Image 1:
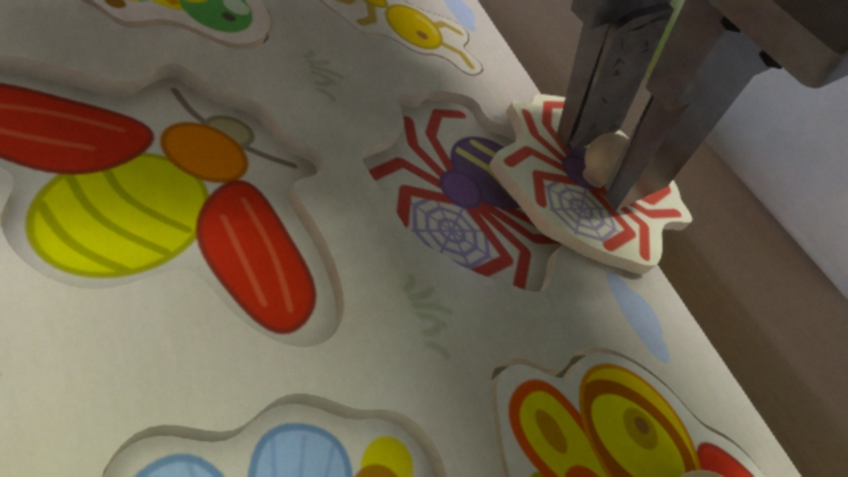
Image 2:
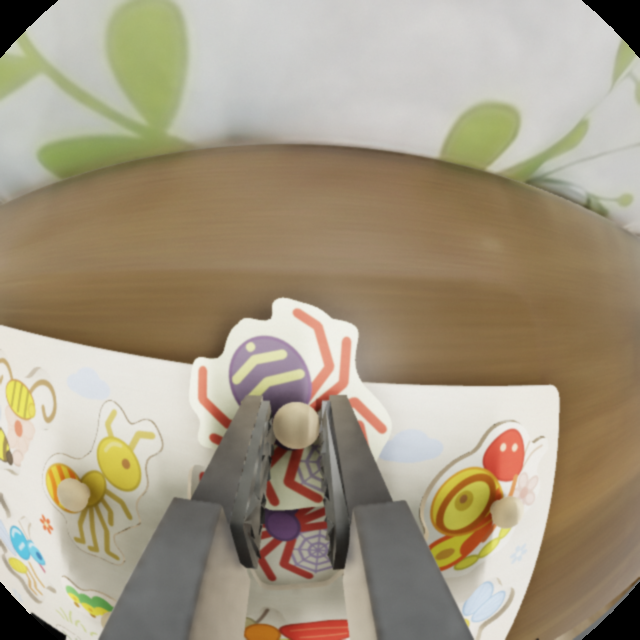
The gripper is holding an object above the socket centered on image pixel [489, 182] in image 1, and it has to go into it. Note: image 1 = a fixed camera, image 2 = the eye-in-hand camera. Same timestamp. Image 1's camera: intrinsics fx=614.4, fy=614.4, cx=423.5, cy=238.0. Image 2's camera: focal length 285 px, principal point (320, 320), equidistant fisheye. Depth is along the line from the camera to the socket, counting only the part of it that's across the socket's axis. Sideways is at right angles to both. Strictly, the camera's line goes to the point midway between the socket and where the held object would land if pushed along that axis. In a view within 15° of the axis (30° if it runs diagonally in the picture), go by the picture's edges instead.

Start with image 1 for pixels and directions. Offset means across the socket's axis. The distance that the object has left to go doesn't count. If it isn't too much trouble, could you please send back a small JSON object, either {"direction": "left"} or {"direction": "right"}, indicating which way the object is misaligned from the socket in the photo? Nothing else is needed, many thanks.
{"direction": "right"}
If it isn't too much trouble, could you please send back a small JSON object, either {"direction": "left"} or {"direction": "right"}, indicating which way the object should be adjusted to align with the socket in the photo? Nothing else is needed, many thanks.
{"direction": "left"}
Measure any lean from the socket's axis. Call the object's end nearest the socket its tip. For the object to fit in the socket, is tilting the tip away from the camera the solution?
No
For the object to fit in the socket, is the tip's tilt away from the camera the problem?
Yes
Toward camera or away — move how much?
30.1 mm toward the camera.
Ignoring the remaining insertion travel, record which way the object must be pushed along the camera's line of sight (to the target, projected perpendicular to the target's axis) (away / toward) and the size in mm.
Toward, 30.1 mm
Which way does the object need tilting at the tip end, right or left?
Left
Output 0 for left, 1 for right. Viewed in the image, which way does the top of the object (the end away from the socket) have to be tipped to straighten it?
1
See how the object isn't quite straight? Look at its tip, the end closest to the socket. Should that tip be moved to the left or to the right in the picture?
Left
